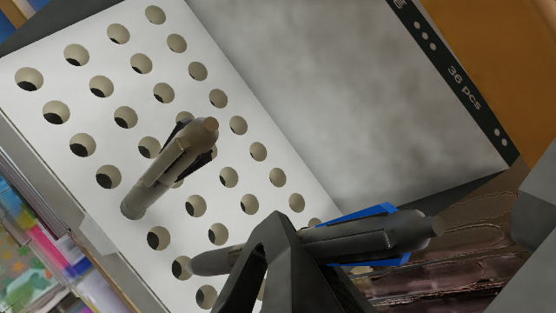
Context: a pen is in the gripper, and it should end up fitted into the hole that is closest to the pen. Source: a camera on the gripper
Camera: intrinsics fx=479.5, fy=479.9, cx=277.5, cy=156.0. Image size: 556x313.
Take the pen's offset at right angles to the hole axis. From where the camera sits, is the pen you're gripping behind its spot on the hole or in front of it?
In front
